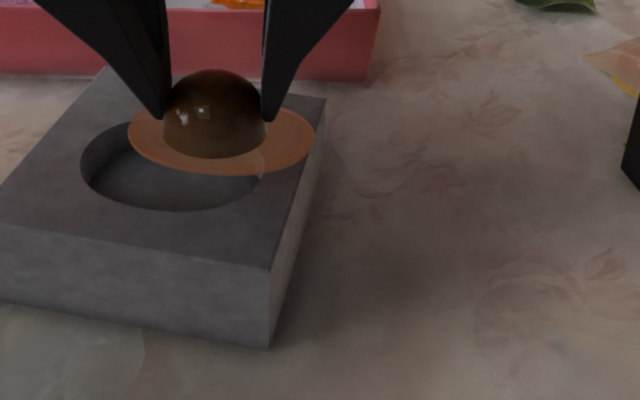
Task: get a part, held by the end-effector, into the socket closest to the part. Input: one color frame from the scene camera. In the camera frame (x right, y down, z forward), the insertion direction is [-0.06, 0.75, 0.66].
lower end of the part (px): [222, 132]
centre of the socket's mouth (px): [173, 160]
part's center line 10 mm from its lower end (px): [221, 98]
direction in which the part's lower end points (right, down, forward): [-0.06, 0.80, 0.59]
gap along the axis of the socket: 10.4 mm
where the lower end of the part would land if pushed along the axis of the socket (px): [224, 162]
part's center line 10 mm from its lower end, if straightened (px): [221, 100]
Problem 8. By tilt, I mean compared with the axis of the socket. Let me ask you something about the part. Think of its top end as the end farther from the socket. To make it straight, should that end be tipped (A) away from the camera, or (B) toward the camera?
B
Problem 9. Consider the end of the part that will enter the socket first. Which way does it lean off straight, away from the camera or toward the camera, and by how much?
Toward the camera, 5°
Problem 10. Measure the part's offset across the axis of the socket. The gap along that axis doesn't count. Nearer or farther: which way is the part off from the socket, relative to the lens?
Nearer
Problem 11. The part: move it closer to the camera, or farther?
Farther
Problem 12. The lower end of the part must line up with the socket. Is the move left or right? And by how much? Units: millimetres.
13.7 mm left
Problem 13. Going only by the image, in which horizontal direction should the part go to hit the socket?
Leftward
